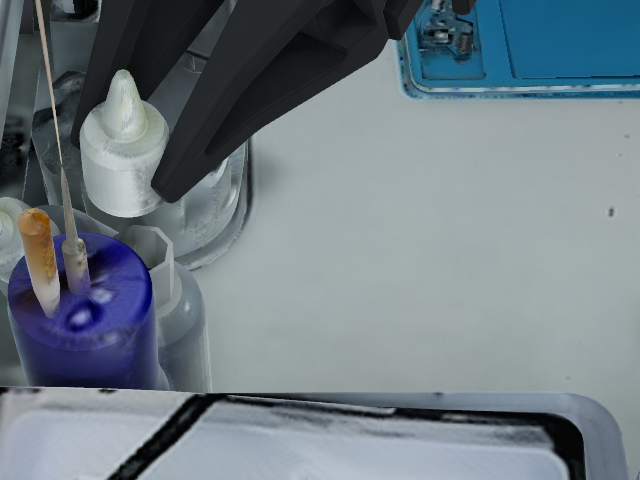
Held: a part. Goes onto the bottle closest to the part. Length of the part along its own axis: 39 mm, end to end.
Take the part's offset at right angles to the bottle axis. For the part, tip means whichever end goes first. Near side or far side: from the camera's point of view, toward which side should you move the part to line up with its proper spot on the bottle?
Far side

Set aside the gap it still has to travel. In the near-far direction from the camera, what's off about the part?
It's too near the camera.

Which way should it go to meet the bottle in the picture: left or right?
Right

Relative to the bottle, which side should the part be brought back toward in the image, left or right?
Right

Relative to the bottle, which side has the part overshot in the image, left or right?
Left
